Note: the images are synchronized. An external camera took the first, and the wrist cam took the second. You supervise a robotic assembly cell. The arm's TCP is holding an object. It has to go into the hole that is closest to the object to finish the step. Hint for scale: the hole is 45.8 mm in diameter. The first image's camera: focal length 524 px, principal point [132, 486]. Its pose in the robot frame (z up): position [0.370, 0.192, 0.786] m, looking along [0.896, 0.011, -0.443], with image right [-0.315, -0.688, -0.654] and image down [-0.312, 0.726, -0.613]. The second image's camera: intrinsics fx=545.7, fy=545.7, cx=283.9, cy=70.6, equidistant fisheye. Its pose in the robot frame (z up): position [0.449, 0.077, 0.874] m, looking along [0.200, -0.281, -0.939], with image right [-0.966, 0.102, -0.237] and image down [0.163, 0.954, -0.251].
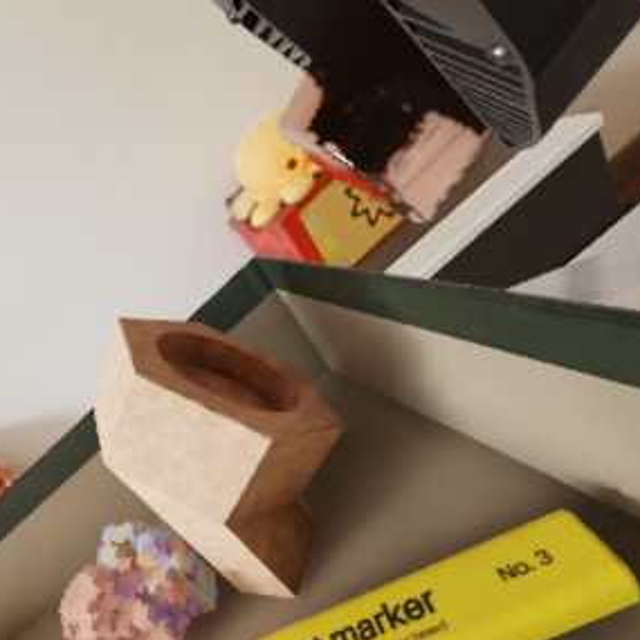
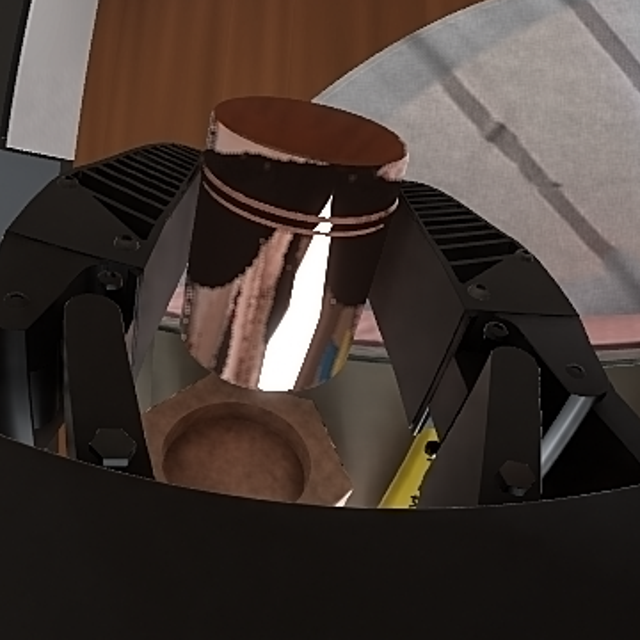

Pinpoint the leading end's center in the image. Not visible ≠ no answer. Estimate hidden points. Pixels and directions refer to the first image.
[348, 177]
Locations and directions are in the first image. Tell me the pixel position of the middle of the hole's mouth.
[228, 369]
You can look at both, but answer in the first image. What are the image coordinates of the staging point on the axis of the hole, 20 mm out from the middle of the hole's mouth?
[259, 303]
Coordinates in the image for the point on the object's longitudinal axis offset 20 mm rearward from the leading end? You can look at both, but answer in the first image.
[409, 84]
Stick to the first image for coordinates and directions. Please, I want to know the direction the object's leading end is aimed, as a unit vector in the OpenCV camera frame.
[-0.46, 0.72, 0.52]
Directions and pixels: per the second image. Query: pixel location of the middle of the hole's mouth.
[236, 459]
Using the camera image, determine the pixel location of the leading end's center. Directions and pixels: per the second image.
[264, 335]
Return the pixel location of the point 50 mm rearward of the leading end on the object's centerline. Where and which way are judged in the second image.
[305, 155]
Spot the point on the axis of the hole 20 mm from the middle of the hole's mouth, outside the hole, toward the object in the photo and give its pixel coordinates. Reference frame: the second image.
[243, 426]
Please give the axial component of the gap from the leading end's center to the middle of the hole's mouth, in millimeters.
53.2 mm
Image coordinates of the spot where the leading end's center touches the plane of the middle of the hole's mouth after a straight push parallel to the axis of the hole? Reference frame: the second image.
[242, 441]
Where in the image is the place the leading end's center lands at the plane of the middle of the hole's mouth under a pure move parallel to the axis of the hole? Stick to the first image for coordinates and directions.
[250, 374]
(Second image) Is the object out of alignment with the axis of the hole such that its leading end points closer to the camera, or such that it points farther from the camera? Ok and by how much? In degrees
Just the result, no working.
closer, 9°
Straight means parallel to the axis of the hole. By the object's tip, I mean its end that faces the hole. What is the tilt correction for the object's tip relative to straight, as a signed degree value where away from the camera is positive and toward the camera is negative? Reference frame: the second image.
+9°
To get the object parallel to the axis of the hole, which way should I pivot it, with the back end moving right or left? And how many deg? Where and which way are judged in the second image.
left, 2°
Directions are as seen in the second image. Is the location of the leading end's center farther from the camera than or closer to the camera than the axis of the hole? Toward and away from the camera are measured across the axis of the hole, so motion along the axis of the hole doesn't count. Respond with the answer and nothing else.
farther
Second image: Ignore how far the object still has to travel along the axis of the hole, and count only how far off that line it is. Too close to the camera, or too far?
Too far.
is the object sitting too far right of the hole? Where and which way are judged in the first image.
yes
